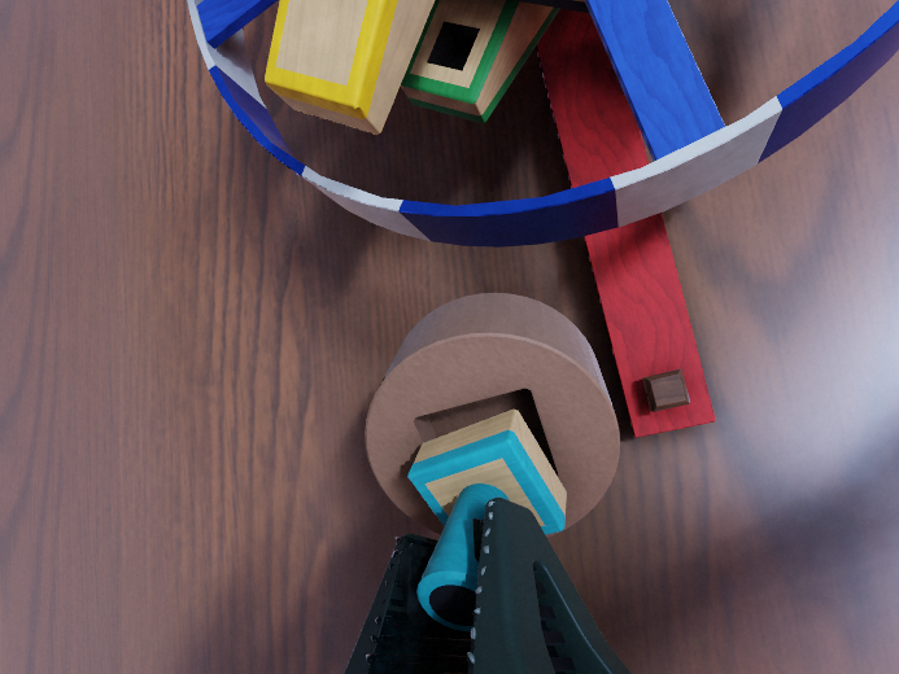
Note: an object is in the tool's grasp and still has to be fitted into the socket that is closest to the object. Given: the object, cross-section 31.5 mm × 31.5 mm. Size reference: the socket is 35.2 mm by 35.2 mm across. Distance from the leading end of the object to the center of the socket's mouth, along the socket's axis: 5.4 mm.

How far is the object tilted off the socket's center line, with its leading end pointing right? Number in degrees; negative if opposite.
+6

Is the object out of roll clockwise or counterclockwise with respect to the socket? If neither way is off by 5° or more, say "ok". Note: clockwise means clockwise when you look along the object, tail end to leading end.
Counterclockwise

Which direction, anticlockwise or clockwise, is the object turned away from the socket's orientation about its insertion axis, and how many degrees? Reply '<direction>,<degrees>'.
anticlockwise,11

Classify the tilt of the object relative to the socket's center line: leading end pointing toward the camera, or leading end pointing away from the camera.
Toward

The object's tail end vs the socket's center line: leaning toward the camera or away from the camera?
Away

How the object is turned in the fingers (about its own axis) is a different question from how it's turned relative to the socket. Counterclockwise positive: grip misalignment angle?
-6°
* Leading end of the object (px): (493, 466)
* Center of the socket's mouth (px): (488, 453)
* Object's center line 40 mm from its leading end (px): (465, 578)
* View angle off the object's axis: 40°
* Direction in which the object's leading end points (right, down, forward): [0.24, -0.52, 0.82]
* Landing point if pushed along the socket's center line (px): (494, 456)
